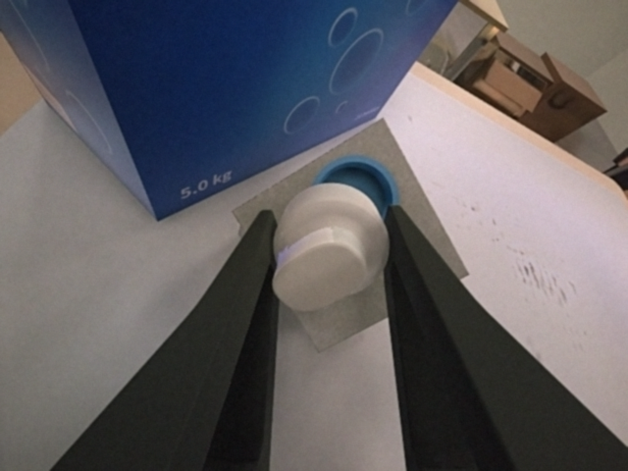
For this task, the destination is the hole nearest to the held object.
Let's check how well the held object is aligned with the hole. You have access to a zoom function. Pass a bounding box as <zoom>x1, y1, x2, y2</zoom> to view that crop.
<zoom>230, 70, 450, 290</zoom>
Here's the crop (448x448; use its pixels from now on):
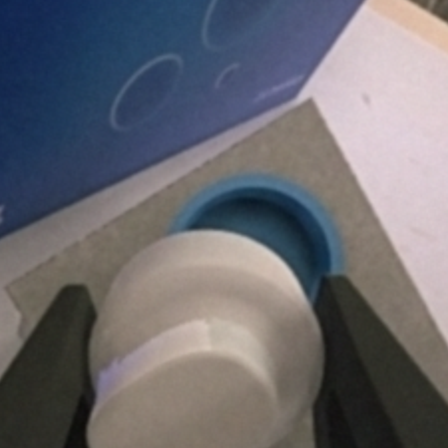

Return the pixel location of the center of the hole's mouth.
(251, 267)

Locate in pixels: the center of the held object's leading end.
(204, 330)

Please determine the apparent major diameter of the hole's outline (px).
160 px

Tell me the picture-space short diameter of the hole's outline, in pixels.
156 px

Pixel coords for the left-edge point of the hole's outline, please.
(172, 267)

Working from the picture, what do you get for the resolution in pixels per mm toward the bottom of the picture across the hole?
4.4

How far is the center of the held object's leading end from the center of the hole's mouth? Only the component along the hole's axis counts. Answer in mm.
Can't tell exactly when looking along the axis: roughly 29 to 42 mm. A look from the side would settle it.

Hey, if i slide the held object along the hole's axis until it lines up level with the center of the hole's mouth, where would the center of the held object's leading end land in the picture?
(202, 316)

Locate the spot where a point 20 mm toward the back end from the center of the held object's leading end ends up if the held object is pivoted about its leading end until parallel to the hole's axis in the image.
(205, 345)

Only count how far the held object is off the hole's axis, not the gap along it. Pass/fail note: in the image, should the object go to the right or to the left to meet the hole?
To the right

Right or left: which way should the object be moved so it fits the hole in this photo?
right

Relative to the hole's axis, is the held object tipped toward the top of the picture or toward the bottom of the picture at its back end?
Down

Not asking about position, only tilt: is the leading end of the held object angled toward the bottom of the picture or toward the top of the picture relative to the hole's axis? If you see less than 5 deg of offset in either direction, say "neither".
Up

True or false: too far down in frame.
True
